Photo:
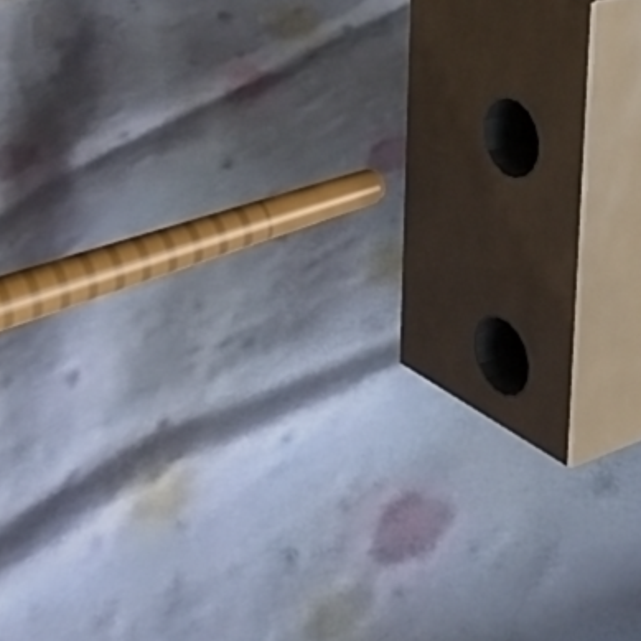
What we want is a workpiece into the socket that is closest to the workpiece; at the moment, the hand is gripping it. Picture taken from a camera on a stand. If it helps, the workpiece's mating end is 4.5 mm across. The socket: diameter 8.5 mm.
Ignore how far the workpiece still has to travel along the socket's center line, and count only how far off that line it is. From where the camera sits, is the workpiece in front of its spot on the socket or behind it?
behind

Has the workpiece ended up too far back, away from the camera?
Yes

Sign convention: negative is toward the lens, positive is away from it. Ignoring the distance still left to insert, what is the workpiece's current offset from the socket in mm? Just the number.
5

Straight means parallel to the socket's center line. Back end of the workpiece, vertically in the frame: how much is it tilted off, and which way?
4°, down

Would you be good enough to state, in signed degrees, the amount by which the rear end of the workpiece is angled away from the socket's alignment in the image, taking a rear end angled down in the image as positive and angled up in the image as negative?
+4°

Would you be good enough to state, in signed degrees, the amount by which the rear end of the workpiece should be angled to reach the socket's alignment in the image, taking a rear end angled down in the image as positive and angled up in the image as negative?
-4°

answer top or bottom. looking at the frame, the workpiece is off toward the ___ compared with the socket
bottom

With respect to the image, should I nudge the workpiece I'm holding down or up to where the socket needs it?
up

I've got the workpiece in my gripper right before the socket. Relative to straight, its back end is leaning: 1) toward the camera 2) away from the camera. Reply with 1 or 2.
2
